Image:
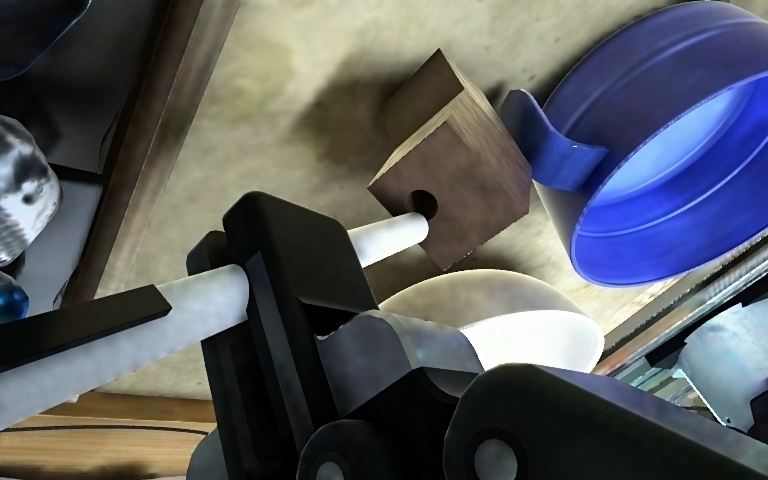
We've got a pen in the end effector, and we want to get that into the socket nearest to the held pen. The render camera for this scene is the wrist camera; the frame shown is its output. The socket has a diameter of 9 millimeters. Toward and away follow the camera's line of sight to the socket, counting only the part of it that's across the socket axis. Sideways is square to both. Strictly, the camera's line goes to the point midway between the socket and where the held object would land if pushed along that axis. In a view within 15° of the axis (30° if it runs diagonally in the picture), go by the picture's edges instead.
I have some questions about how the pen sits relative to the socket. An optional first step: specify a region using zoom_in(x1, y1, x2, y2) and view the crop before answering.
zoom_in(300, 160, 490, 350)
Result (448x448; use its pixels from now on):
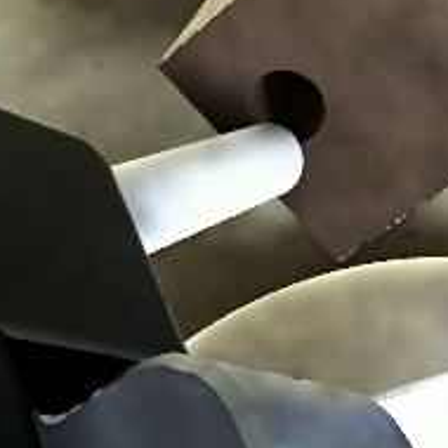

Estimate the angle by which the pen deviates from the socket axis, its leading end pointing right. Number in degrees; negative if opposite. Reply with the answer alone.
14.4

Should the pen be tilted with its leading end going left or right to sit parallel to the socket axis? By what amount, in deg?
left, 14.4 deg

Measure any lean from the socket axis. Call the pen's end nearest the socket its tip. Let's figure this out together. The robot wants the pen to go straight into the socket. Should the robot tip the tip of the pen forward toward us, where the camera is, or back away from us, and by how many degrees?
Forward toward us, 12.8 degrees.

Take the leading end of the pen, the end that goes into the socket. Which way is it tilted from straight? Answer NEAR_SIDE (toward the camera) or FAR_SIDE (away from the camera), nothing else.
FAR_SIDE

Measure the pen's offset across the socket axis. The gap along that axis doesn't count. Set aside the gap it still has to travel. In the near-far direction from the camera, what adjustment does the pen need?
Move it nearer the camera.

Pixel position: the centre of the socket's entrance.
[285, 107]

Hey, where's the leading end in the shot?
[272, 158]

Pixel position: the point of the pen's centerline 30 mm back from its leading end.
[162, 198]

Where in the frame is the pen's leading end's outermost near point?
[289, 127]

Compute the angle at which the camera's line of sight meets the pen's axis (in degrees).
20.7 deg

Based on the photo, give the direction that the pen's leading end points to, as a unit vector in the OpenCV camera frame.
[0.38, -0.14, 0.91]

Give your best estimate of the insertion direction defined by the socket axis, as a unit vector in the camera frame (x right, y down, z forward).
[0.25, -0.45, 0.86]

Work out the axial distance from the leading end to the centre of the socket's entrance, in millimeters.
3.8 mm

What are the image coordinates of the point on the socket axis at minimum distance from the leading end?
[278, 121]

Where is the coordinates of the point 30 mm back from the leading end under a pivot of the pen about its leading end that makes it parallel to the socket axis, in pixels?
[206, 296]

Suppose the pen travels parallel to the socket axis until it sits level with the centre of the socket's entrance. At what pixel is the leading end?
[278, 144]
